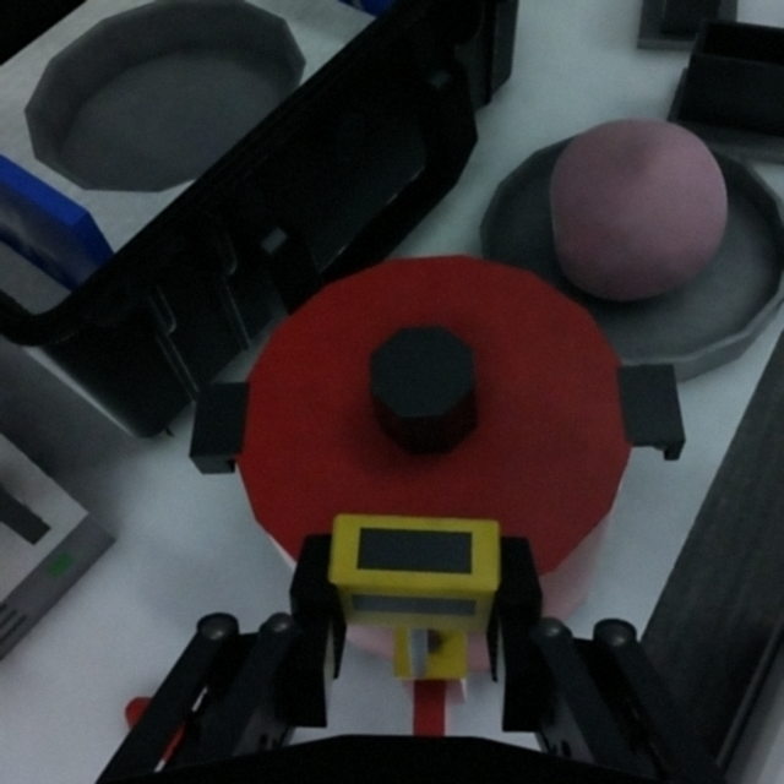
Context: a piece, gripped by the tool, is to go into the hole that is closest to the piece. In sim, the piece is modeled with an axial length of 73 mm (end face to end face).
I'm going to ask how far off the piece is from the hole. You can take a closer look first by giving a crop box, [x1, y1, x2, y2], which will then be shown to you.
[360, 610, 530, 780]
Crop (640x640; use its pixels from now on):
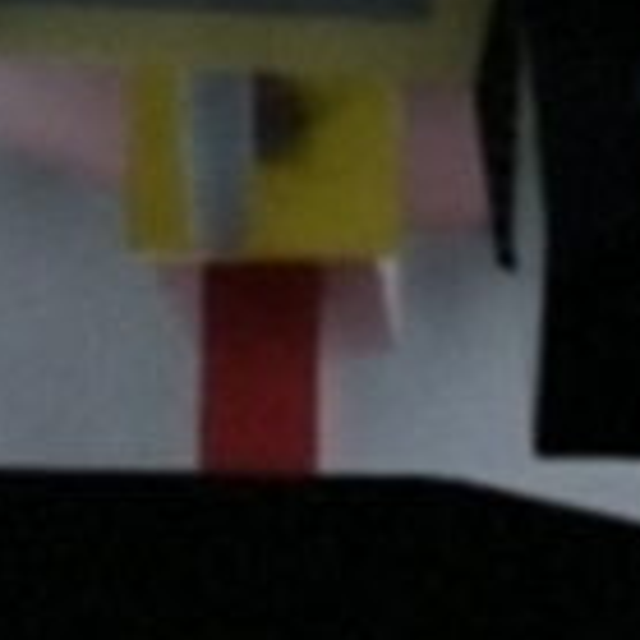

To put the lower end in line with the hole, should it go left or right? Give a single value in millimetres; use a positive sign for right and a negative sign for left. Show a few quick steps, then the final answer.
Lower end at (221, 247), hole at (262, 113)
Gap along the axis ≈ 1.8 mm
Pushed straight in, it lands at (223, 253)
Its miss has a component of 40.8 px left
Scale that way ≈ 15.03 px/mm
Offset = 40.8 / 15.03 = 2.7 mm
=> +2.7

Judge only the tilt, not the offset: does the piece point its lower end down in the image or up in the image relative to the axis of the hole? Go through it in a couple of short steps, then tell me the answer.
Lower end at (221, 247)
30 mm back along its center line: (216, 89)
If it were straight, that would be at (172, 131)
The difference has a component of 41.5 px up in the image
At about 17.53 px/mm, that's 41.5 / 17.53 = 2.4 mm
Its rear end leans asin(2.4 / 30) = 5° that way, so its lower end points down in the image
=> down

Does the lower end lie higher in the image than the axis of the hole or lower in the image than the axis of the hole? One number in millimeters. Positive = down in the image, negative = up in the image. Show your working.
Lower end at (221, 247), hole at (262, 113)
Gap along the axis ≈ 1.8 mm
Pushed straight in, it lands at (223, 253)
Its miss has a component of 138.9 px down in the image
Scale that way ≈ 15.36 px/mm
Offset = 138.9 / 15.36 = 9.0 mm
=> +9.0

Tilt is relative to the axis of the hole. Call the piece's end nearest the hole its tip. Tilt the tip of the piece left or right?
Right

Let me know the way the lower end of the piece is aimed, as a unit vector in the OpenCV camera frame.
[0.04, 0.57, 0.82]

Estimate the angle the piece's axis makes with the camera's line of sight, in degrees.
17 degrees
